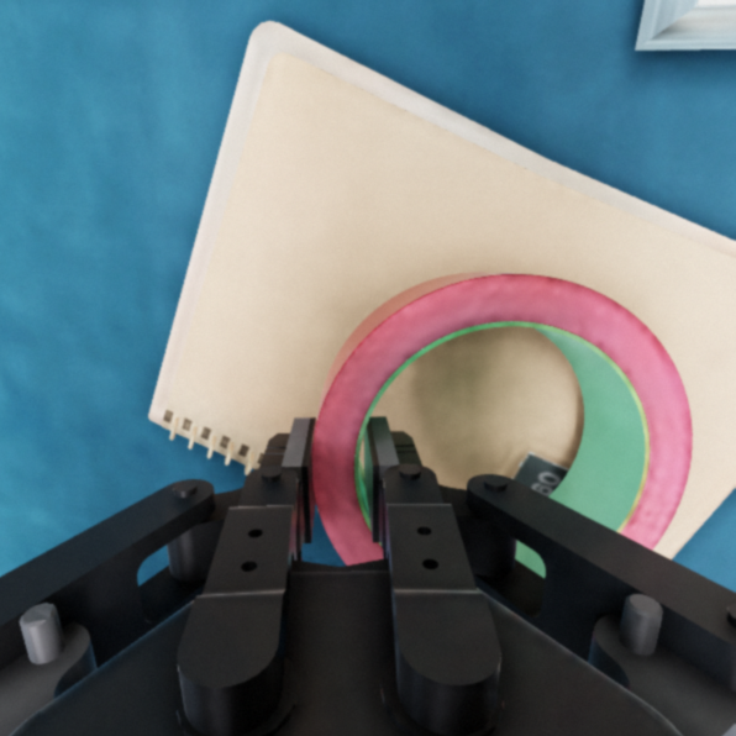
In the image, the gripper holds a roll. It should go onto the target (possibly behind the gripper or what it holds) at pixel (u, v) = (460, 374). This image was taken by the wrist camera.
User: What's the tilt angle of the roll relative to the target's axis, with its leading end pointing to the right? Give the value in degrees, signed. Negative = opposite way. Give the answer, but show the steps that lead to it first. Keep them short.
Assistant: Leading end at (469, 428)
30 mm back along its center line: (494, 460)
If it were straight, that would be at (476, 471)
The difference has a component of 20.1 px to the right
At about 3.61 px/mm, that's 20.1 / 3.61 = 5.6 mm
Its back end leans asin(5.6 / 30) = 11° that way, so its leading end points to the left
Answer: -11
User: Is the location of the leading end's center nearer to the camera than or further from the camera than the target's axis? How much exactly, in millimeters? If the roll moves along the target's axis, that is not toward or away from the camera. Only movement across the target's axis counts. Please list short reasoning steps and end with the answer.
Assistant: Leading end at (469, 428), target at (460, 374)
Gap along the axis ≈ 14.8 mm
Pushed straight on, it lands at (466, 411)
Its miss has a component of 37.1 px further from the camera
Scale that way ≈ 2.56 px/mm
Offset = 37.1 / 2.56 = 14.5 mm
Answer: further, 14.5 mm
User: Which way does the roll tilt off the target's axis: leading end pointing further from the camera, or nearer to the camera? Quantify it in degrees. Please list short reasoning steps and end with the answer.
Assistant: Leading end at (469, 428)
30 mm back along its center line: (494, 460)
If it were straight, that would be at (476, 471)
The difference has a component of 7.9 px nearer to the camera
At about 3.09 px/mm, that's 7.9 / 3.09 = 2.6 mm
Its back end leans asin(2.6 / 30) = 5° that way, so its leading end points further from the camera
Answer: further, 5°
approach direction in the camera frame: [0.17, -0.36, 0.92]
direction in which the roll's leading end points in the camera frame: [0.00, -0.25, 0.97]
